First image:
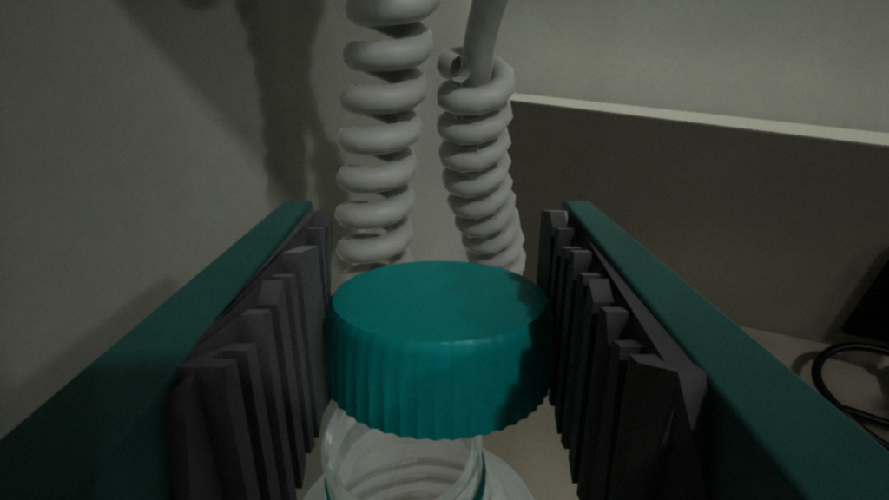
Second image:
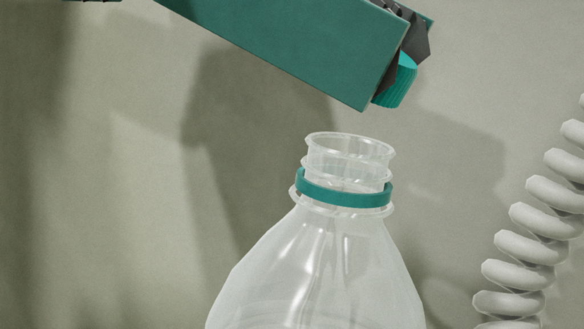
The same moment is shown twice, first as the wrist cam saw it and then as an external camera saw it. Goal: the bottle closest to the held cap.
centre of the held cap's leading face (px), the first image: (439, 370)
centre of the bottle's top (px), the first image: (401, 436)
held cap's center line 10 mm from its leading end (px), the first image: (439, 306)
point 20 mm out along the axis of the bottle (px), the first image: (392, 363)
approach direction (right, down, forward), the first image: [0.01, 0.77, 0.64]
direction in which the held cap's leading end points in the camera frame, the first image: [-0.01, 0.96, 0.29]
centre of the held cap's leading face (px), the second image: (350, 76)
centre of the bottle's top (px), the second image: (350, 142)
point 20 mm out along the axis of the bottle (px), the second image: (361, 77)
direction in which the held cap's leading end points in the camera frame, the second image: [-0.48, 0.79, 0.38]
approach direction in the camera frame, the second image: [-0.14, 0.95, 0.27]
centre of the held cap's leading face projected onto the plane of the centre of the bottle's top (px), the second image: (338, 145)
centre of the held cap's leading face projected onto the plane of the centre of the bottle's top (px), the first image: (441, 444)
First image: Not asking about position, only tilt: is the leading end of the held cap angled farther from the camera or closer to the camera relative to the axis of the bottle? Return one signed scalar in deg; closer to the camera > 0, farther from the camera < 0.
22.3
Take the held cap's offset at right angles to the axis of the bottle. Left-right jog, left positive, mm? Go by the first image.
7 mm
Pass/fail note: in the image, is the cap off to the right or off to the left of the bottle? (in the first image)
Off to the right
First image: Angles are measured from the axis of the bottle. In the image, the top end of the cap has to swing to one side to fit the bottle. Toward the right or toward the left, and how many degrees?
Toward the left, 3.4°
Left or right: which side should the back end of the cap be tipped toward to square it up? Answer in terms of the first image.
Left
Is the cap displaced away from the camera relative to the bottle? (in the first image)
No
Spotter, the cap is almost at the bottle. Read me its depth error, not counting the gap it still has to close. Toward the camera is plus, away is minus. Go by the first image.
+2 mm
